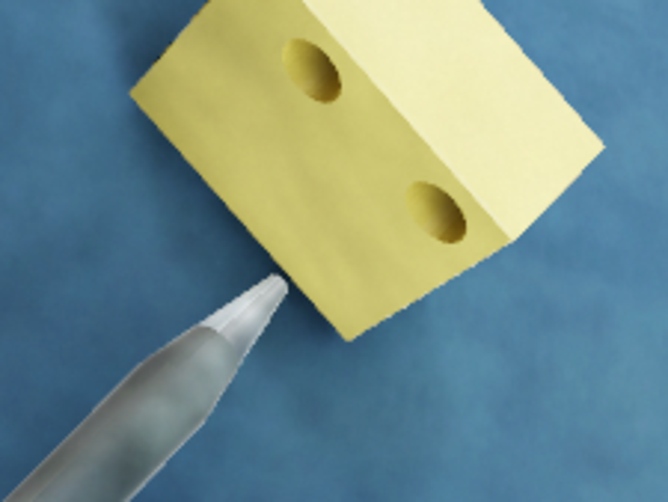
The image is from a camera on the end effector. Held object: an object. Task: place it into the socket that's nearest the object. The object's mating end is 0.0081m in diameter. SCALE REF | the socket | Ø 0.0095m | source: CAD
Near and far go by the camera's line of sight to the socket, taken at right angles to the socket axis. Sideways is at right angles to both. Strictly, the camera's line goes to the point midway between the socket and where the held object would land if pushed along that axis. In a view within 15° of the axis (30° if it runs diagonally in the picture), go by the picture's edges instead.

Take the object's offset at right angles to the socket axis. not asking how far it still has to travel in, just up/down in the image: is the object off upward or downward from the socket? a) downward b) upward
b
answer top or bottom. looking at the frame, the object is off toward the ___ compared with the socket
top
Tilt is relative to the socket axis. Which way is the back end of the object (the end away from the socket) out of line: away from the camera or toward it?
Toward it
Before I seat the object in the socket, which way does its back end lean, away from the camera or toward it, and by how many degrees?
Toward the camera, by 6 degrees.
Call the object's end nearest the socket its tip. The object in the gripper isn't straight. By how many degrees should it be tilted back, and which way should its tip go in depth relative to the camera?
6°, tip toward the camera
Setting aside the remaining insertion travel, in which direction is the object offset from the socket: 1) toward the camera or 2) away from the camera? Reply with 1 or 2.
2
